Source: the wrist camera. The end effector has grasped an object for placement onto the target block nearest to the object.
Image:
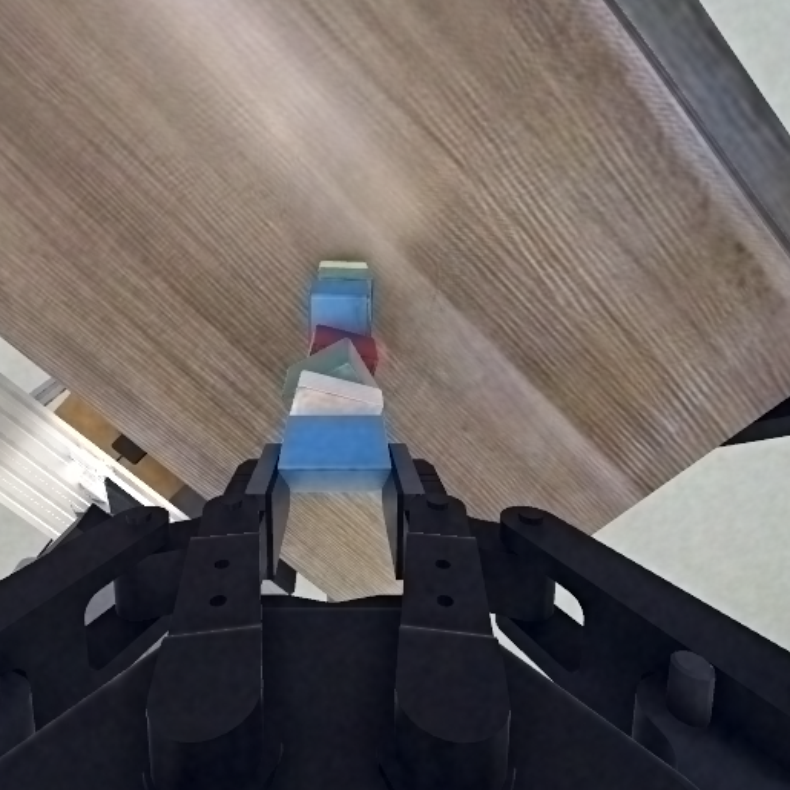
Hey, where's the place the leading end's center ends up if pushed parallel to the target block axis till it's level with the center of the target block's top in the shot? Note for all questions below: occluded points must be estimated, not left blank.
(336, 426)
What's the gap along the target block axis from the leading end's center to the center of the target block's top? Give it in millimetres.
17 mm
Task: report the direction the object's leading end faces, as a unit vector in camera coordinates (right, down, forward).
[0.01, -0.34, 0.94]
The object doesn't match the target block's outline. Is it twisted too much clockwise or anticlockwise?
anticlockwise
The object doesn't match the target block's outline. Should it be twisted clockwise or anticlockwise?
clockwise
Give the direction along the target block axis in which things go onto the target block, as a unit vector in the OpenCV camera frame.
[0.01, -0.32, 0.95]
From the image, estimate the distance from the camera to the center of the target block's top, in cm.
18.2 cm
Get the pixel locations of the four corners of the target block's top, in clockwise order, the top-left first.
(298, 384), (384, 406), (361, 475), (279, 456)
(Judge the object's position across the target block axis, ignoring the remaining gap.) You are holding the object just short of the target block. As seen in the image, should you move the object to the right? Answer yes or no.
No
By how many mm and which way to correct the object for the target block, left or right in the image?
2 mm left
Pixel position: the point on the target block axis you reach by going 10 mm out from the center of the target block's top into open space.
(330, 446)
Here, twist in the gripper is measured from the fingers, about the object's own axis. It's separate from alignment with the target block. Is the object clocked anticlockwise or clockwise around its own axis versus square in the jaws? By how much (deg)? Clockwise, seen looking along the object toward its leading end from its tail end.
0 degrees
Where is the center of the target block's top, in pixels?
(330, 431)
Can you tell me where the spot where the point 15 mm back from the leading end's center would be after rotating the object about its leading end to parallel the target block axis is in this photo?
(335, 479)
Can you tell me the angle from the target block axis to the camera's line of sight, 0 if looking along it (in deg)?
29 degrees
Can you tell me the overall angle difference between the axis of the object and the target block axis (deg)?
1 degree
